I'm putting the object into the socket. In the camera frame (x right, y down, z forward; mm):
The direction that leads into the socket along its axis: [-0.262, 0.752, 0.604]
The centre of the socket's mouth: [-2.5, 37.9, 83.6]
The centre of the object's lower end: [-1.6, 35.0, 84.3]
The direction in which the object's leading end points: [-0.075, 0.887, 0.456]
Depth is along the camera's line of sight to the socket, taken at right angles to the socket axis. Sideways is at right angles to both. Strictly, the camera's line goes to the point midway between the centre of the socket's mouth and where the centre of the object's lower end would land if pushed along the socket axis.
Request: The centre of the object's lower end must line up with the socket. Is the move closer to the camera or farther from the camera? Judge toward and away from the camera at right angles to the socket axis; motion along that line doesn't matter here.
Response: Closer

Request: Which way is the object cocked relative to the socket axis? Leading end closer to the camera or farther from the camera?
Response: Closer

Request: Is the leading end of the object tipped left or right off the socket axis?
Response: Right
